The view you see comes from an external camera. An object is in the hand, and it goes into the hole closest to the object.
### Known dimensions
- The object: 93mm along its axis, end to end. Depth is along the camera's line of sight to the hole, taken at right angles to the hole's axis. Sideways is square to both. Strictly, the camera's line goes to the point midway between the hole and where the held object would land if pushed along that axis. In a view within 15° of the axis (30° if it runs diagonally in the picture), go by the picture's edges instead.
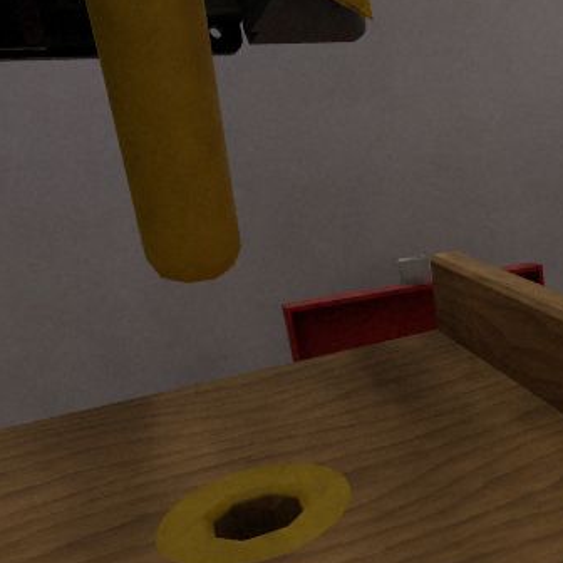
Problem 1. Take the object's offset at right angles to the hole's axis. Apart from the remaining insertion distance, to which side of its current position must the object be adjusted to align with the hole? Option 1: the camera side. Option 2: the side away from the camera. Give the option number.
1
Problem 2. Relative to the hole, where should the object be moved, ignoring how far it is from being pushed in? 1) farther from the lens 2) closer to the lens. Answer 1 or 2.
2
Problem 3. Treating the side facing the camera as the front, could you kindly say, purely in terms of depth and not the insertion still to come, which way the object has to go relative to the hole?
Toward the front
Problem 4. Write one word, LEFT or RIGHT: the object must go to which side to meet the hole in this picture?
RIGHT
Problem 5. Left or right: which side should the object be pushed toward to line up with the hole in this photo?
right
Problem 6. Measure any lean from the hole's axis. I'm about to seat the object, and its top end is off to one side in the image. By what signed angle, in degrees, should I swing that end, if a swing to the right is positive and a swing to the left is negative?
-2°
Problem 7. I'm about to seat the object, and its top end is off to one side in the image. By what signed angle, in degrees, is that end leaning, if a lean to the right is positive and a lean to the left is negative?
2°
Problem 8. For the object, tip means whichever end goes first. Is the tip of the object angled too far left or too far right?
Too far left
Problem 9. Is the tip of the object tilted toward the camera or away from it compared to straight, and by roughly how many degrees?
Away from the camera, 15°
